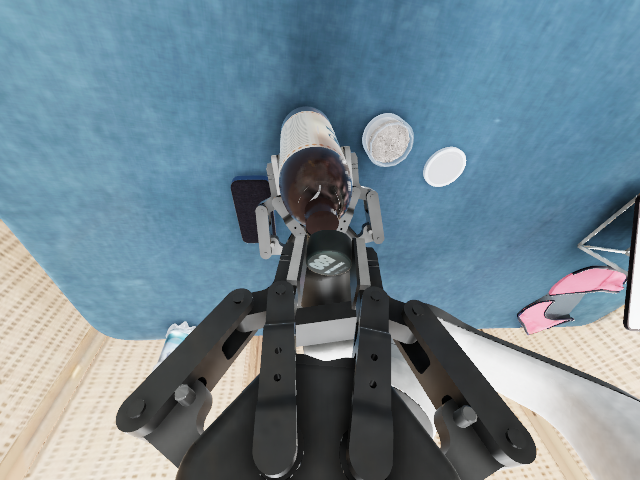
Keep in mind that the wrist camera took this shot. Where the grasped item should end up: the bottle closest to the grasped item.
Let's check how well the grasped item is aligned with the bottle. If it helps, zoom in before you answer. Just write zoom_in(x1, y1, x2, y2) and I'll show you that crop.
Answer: zoom_in(250, 150, 370, 270)
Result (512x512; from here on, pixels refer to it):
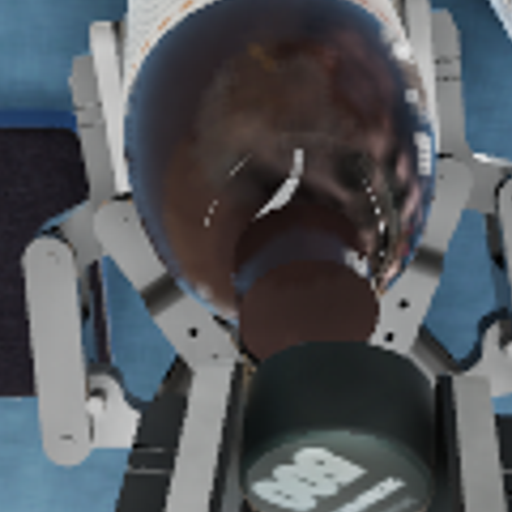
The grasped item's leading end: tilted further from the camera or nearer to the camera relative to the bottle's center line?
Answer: nearer
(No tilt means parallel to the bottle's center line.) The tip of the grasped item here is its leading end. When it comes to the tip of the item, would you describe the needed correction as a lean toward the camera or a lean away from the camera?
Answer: Away
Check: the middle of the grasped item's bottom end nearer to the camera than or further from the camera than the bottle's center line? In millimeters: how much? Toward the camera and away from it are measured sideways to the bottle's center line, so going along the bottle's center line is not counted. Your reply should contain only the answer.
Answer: nearer, 4 mm
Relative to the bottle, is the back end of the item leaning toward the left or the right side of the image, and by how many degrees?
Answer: Toward the left side, 11 degrees
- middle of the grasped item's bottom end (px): (339, 398)
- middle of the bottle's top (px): (308, 318)
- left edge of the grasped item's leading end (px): (247, 401)
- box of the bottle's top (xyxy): [237, 258, 379, 372]
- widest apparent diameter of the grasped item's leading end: 189 px
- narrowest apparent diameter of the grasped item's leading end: 112 px
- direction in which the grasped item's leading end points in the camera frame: [0.06, -0.80, 0.60]
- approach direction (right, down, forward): [-0.10, -0.66, 0.75]
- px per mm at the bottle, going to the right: 6.0
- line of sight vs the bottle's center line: 38 degrees
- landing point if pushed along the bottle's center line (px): (320, 298)
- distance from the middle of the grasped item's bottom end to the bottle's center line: 4 mm
